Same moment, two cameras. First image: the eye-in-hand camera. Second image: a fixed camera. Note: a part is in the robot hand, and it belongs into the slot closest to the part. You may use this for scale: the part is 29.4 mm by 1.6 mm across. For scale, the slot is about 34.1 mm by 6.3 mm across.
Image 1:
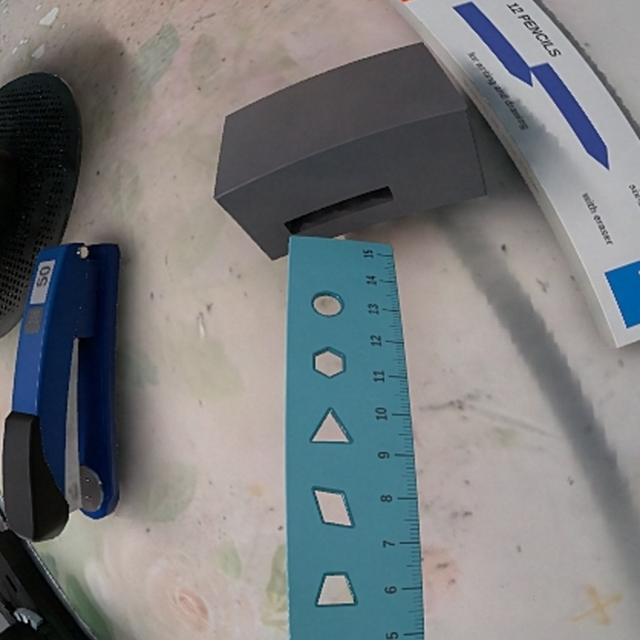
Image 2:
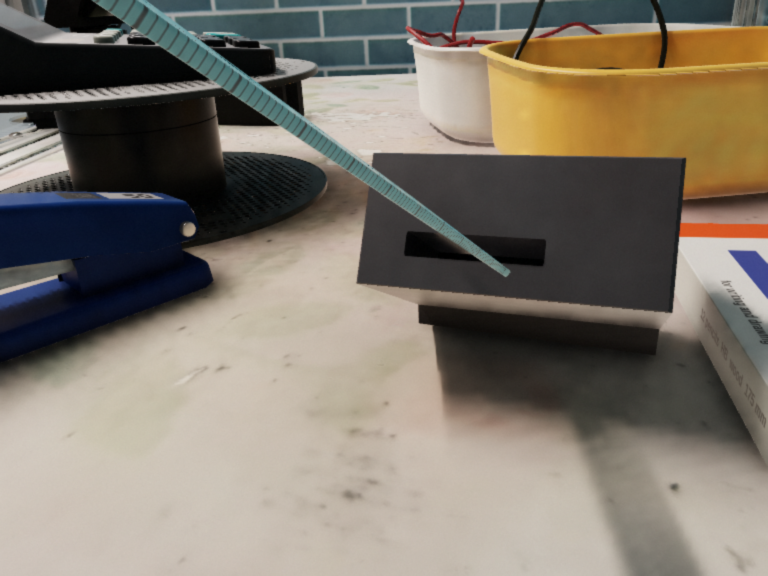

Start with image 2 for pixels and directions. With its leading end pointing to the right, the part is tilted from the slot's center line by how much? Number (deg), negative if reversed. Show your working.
Leading end at (457, 235)
50 mm back along its center line: (358, 165)
If it were straight, that would be at (376, 168)
The difference has a component of 18.9 px to the left
At about 6.33 px/mm, that's 18.9 / 6.33 = 3.0 mm
Its rear end leans asin(3.0 / 50) = 3° that way, so its leading end points to the right
So: 3
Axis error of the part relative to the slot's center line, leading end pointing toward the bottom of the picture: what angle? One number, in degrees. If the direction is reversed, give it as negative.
1
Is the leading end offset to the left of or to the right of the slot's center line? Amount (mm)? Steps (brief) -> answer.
Leading end at (457, 235), slot at (472, 247)
Gap along the axis ≈ 14.2 mm
Pushed straight in, it lands at (471, 247)
Its miss has a component of 1.0 px to the left
Scale that way ≈ 4.13 px/mm
Offset = 1.0 / 4.13 = 0.2 mm
So: Left, 0.2 mm
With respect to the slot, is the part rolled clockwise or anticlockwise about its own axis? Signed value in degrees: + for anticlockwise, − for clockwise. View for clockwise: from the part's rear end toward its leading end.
-32
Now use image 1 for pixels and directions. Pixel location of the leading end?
(341, 240)
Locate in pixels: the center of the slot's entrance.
(338, 210)
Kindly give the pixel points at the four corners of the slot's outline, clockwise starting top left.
(282, 223), (388, 185), (394, 199), (292, 235)
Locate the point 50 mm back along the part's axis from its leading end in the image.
(348, 394)
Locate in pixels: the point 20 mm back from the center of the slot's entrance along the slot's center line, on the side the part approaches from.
(344, 254)
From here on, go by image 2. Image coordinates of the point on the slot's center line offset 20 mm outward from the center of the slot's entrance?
(452, 230)
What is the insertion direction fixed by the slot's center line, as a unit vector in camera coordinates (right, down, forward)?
[0.34, 0.12, 0.93]
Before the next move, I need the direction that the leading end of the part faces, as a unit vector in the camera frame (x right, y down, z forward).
[0.40, 0.14, 0.91]
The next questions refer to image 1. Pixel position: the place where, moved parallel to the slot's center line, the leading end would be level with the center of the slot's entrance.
(337, 210)
